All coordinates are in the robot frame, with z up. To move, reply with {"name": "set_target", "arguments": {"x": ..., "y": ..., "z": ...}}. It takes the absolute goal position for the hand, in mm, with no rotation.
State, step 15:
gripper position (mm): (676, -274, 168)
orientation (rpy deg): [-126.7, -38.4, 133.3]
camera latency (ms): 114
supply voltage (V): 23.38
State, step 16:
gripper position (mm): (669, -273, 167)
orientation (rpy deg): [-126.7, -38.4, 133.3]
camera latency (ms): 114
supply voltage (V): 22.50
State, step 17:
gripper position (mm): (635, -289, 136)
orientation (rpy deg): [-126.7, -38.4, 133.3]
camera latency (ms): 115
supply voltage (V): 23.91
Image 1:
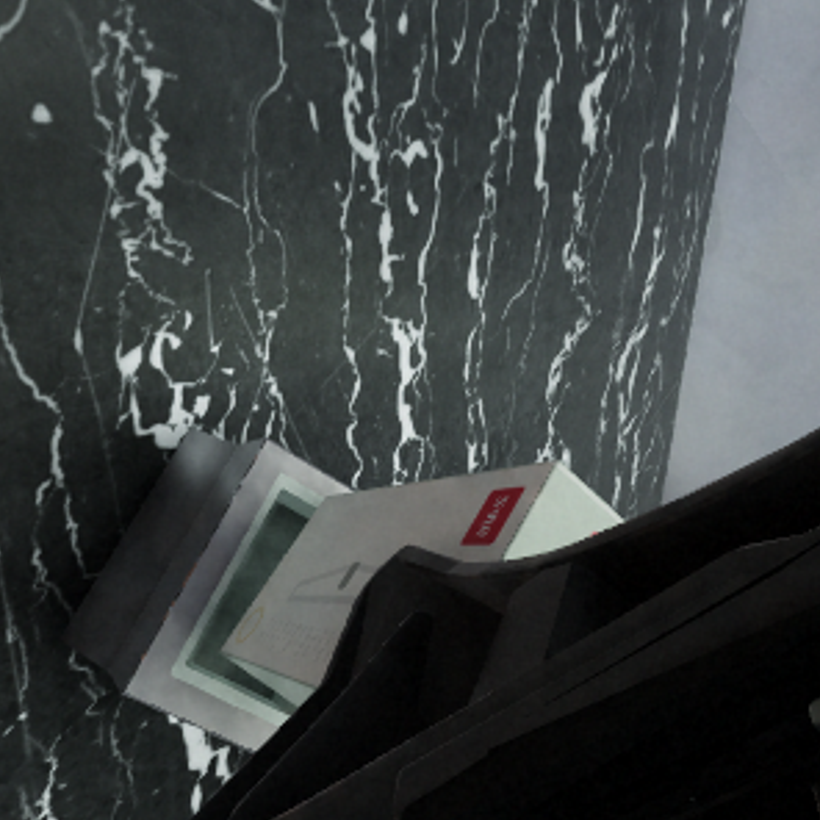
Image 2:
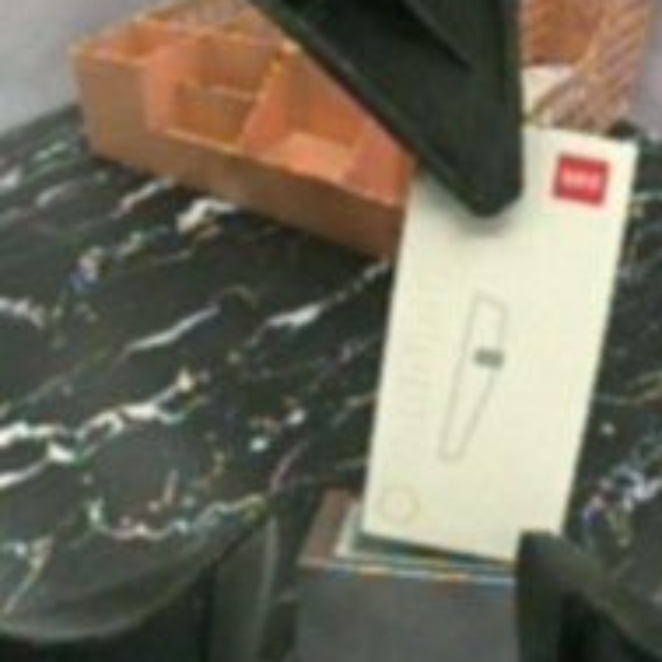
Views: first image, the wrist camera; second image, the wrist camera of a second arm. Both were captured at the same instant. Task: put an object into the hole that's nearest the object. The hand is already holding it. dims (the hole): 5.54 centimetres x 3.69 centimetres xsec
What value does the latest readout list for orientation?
[-126.7, -38.4, 133.3]
